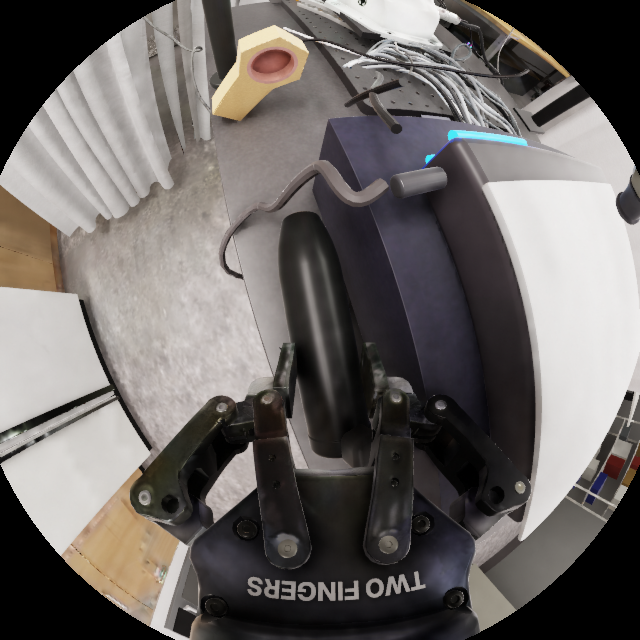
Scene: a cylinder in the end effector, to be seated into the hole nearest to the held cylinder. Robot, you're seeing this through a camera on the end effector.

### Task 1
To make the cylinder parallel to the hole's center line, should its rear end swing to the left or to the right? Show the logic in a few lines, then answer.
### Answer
Leading end at (300, 219)
50 mm back along its center line: (313, 291)
If it were straight, that would be at (318, 291)
The difference has a component of 4.5 px to the left
At about 1.61 px/mm, that's 4.5 / 1.61 = 2.8 mm
Its rear end leans asin(2.8 / 50) = 3° that way, so its leading end points to the right
Final answer: right
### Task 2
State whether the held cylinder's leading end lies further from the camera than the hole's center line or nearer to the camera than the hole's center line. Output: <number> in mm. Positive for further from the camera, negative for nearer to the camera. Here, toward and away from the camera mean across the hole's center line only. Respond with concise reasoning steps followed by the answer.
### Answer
Leading end at (300, 219), hole at (272, 65)
Gap along the axis ≈ 152.4 mm
Pushed straight in, it lands at (264, 83)
Its miss has a component of 14.6 px further from the camera
Scale that way ≈ 0.78 px/mm
Offset = 14.6 / 0.78 = 18.7 mm
Final answer: +18.7
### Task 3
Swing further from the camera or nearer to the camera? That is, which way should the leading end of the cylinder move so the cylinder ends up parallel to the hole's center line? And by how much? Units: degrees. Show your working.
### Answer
If it were straight, the cylinder would be seen about 69° from end-on
It's seen about 63° from end-on
Its rear end leans 69 - 63 = 6° nearer to the camera, so its leading end points further from the camera
Final answer: nearer, 6 degrees
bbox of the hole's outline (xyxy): [250, 49, 294, 81]
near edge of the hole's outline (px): (268, 50)
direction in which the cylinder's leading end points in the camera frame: [-0.18, -0.98, 0.05]
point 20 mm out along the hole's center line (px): (276, 76)
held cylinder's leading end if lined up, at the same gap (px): (313, 204)
